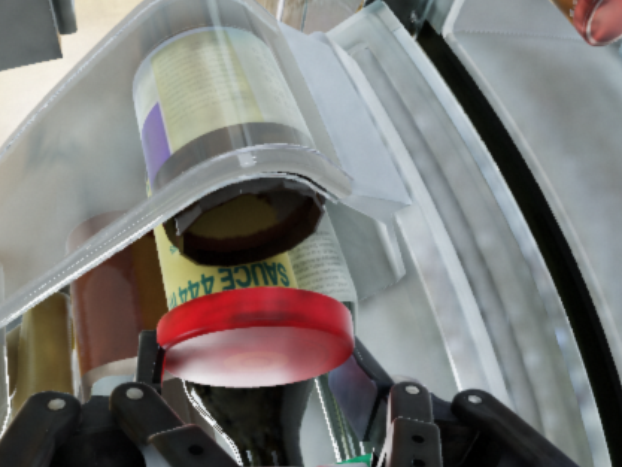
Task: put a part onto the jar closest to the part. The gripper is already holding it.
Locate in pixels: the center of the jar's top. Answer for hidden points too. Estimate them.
(252, 233)
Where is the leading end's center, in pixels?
(254, 330)
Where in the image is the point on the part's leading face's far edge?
(262, 360)
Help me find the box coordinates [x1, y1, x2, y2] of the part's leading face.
[156, 286, 351, 361]
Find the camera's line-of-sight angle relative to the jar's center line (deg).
64
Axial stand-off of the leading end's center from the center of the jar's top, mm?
38.9 mm
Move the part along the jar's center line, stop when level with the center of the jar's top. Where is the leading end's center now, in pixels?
(227, 228)
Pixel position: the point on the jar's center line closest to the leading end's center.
(280, 330)
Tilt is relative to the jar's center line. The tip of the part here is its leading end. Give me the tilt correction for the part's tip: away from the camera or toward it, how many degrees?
Toward the camera, 7°
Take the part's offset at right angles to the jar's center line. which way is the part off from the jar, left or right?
left
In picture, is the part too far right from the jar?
No
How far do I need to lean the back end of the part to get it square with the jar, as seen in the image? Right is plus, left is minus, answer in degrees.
10°
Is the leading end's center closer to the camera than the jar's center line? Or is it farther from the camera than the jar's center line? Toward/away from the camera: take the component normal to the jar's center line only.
Closer
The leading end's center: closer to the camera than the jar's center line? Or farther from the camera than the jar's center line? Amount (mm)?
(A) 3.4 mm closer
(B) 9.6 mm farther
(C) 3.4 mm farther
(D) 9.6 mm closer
D
